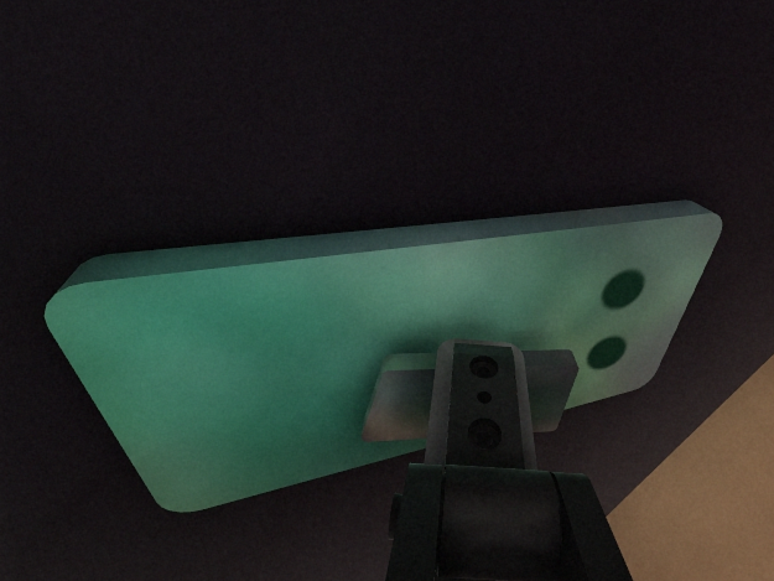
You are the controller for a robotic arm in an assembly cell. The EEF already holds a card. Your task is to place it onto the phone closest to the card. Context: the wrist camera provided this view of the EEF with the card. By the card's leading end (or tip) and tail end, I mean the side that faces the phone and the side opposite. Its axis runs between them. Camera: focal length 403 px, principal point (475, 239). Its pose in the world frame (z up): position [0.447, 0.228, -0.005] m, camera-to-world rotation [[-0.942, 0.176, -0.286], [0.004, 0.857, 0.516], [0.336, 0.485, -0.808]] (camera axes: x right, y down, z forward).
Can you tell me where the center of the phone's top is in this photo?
(467, 355)
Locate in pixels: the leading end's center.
(465, 388)
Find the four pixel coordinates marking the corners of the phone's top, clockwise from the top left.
(26, 288), (731, 210), (657, 384), (163, 523)
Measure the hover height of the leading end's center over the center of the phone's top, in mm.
8.0
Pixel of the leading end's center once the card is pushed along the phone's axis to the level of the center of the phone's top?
(457, 367)
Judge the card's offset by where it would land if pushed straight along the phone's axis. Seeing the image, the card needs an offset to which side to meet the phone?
The right
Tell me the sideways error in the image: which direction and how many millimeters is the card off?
Left, 4.3 mm
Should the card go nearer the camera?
Yes
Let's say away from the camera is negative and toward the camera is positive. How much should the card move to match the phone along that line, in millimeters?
+3.0 mm
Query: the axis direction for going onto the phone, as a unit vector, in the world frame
[0.00, 0.00, -1.00]
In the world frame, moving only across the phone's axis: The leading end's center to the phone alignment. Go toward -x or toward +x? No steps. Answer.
-x
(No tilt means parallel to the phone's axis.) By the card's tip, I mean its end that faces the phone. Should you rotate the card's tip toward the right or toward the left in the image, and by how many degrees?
Toward the left, 13°
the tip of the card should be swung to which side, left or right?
left
